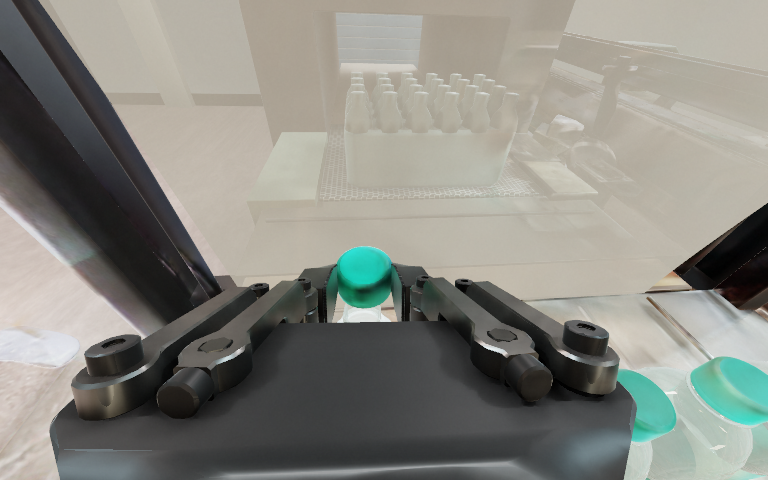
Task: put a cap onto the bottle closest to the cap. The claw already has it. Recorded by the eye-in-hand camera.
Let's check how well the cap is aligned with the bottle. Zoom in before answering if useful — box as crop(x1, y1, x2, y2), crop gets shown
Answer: crop(290, 230, 420, 360)
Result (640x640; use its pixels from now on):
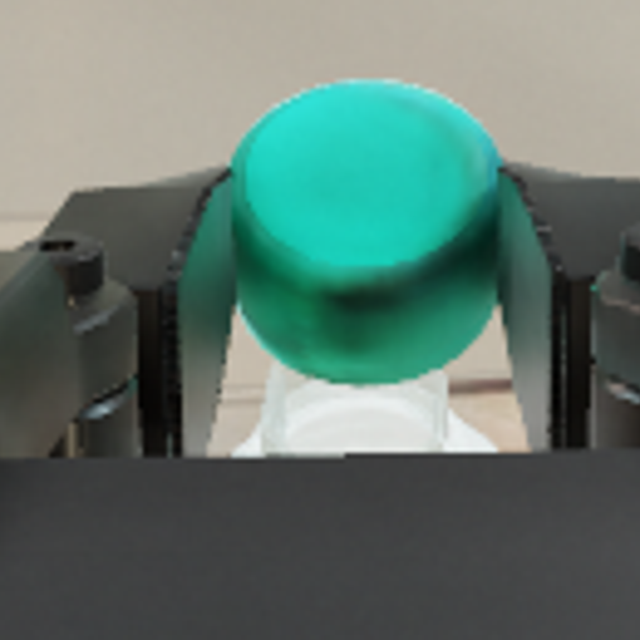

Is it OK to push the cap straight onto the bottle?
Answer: Not yet. Shift the cap 2.0 mm left and 2.8 mm away from the camera. Then push it straight on.

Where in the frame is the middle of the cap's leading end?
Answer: [367, 273]

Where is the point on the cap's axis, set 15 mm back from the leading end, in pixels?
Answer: [367, 187]

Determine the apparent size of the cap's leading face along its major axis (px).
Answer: 269 px

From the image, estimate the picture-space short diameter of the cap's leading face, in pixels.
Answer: 214 px

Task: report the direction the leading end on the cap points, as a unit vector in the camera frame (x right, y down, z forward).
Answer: [-0.04, 0.73, 0.68]

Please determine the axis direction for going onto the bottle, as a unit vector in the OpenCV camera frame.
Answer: [-0.03, 0.75, 0.66]

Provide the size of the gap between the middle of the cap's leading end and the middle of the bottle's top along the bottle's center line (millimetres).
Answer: 29.4 mm

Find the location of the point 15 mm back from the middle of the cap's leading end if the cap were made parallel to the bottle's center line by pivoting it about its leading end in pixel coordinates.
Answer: [365, 183]

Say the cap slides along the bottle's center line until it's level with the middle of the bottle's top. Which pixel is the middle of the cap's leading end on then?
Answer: [371, 419]
